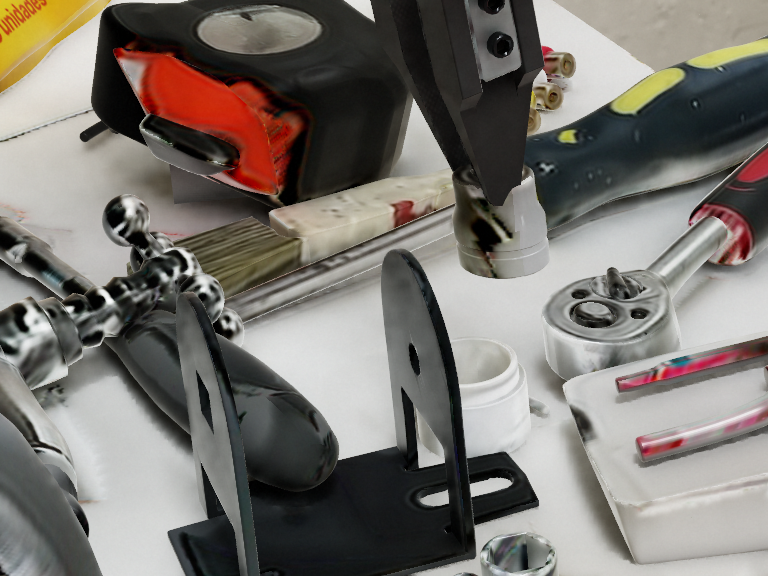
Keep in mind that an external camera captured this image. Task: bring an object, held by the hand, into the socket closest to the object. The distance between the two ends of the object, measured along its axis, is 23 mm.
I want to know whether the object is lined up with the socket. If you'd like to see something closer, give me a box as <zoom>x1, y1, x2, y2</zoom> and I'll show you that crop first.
<zoom>360, 160, 660, 460</zoom>
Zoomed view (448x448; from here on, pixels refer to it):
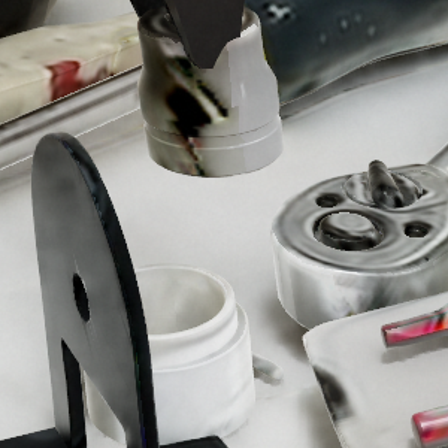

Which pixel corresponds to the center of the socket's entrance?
[160, 300]

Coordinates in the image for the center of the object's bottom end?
[215, 152]

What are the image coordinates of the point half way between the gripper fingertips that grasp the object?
[193, 50]

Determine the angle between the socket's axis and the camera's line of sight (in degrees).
60°

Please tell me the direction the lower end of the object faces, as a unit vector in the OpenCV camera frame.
[0.09, 0.88, 0.46]

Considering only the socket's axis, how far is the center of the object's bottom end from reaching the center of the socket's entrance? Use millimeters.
29 mm

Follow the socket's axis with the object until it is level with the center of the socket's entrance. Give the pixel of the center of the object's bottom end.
[225, 318]

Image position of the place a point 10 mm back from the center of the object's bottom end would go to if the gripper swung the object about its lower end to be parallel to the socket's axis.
[212, 92]

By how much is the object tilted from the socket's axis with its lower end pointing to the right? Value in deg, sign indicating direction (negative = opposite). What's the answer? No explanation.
1

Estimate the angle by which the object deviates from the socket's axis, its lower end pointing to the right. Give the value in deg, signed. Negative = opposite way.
1

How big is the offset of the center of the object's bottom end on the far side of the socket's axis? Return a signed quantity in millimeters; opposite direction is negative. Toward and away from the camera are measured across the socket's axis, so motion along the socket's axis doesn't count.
-7

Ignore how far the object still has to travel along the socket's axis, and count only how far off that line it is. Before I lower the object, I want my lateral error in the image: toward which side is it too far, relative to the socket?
The right.
